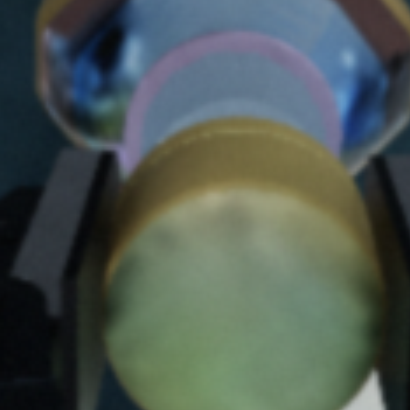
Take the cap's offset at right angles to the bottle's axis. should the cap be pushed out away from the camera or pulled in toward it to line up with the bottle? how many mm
pushed out away from the camera, 2.1 mm
